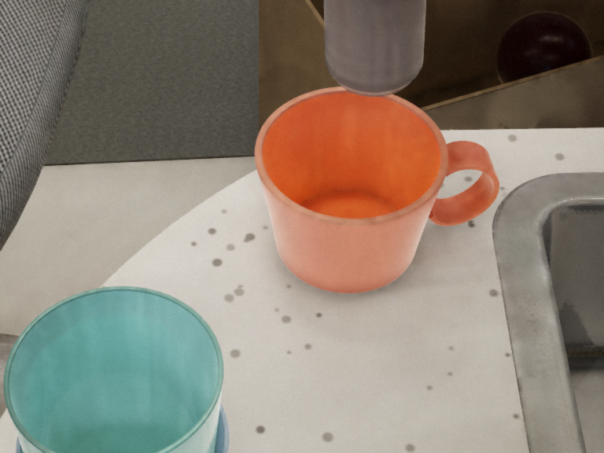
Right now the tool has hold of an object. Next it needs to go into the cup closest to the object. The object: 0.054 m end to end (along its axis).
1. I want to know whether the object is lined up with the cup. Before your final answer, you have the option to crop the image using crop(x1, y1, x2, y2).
crop(190, 0, 560, 370)
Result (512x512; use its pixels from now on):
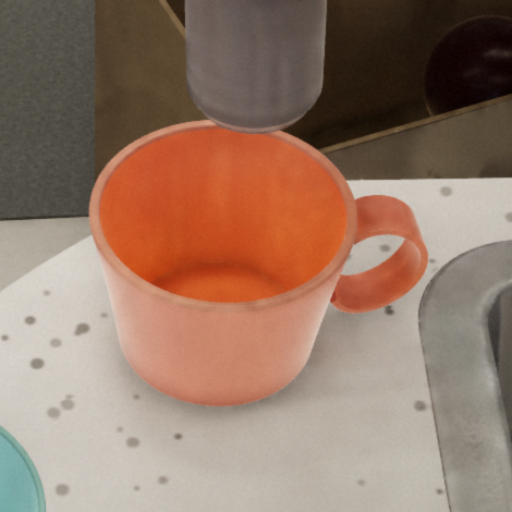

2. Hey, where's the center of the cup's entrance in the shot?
(223, 209)

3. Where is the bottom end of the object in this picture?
(254, 94)

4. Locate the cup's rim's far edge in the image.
(229, 125)

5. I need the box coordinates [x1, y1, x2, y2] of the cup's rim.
[99, 125, 346, 301]

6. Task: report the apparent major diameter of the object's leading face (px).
121

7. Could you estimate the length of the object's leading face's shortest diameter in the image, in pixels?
82

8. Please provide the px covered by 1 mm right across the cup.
4.6

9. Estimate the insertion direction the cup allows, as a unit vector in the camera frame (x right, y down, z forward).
[-0.02, 0.67, 0.75]

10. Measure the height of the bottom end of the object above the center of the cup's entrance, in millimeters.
31

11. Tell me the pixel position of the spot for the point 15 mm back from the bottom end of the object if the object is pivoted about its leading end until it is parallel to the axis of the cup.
(258, 38)

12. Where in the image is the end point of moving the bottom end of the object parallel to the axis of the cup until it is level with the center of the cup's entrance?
(246, 201)

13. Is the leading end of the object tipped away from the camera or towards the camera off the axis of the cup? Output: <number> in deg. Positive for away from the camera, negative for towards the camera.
1

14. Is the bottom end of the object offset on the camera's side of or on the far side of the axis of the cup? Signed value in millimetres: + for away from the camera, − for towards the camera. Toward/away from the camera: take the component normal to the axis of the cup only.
3

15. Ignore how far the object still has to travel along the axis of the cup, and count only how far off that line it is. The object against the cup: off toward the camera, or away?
away

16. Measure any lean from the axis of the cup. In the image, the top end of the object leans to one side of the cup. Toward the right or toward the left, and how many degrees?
Toward the left, 3°

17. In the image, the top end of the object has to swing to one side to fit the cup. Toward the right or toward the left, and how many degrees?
Toward the right, 3°

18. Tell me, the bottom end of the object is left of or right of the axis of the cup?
Right
